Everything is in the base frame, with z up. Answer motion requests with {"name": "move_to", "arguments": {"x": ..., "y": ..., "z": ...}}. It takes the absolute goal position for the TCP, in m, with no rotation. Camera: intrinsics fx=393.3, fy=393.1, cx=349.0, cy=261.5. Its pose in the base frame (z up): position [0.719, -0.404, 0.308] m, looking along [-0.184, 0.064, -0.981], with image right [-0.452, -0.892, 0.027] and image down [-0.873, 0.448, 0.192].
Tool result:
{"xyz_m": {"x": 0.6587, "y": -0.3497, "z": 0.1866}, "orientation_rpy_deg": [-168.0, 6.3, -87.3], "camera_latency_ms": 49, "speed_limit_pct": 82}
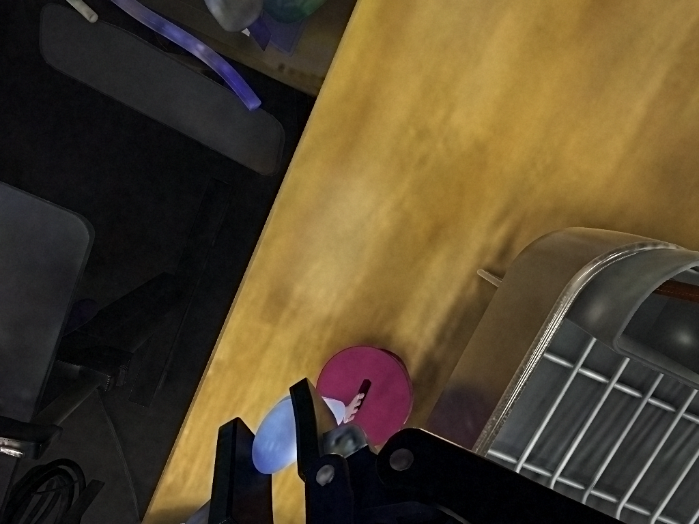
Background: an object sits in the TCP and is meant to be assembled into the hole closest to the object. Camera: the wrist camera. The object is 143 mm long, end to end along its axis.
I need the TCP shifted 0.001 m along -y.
{"name": "move_to", "arguments": {"x": 0.6587, "y": -0.3507, "z": 0.1866}}
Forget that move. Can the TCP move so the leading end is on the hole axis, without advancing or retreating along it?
{"name": "move_to", "arguments": {"x": 0.6645, "y": -0.3497, "z": 0.1831}}
